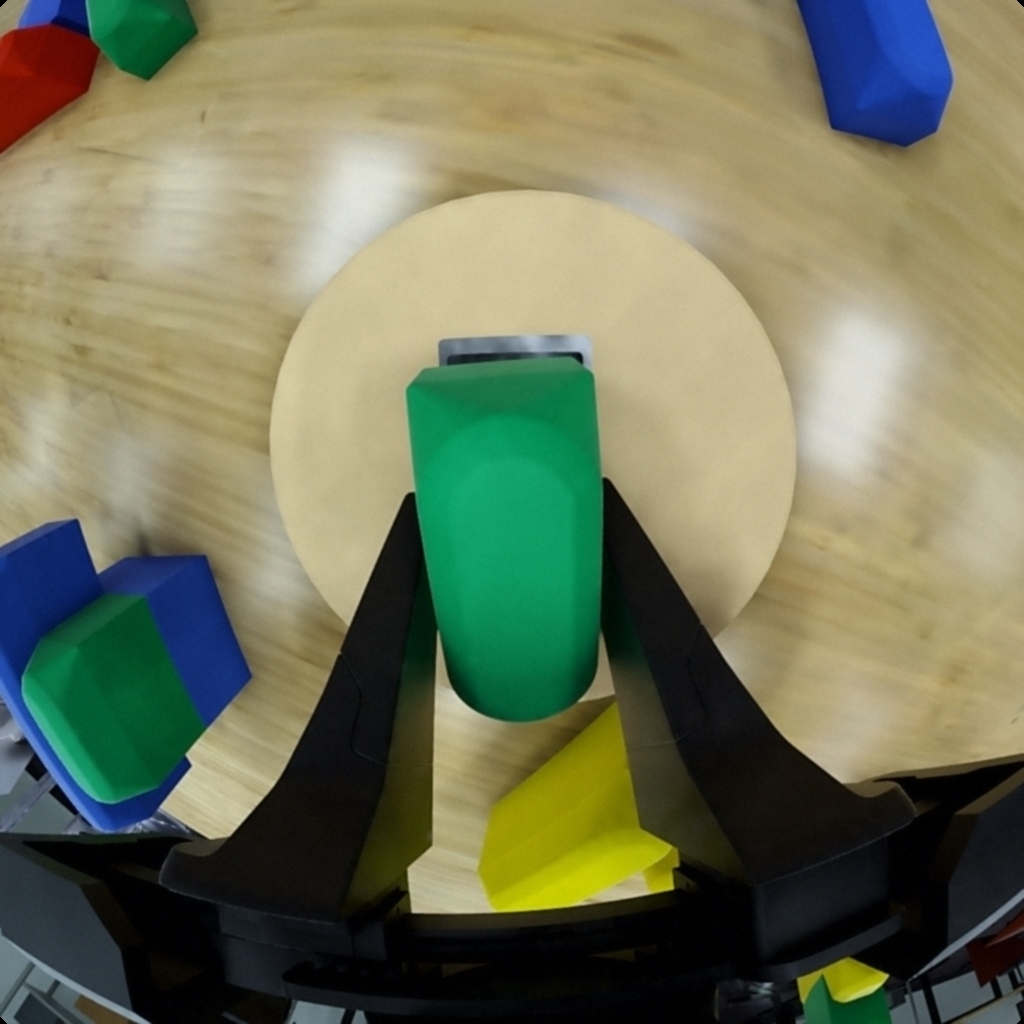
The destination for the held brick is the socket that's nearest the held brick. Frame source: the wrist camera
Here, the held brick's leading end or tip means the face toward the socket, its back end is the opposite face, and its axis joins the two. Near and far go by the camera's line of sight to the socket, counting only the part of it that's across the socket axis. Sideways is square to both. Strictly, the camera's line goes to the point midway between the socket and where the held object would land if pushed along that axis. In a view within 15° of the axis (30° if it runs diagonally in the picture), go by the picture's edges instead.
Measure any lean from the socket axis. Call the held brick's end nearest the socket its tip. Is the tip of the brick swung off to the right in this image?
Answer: No.
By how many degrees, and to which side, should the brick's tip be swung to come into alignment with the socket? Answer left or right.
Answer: 12 degrees, right
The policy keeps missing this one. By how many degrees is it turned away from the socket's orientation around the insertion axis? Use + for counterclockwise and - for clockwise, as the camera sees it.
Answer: 2°
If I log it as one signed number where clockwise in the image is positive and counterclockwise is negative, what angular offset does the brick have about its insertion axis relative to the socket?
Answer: -2°
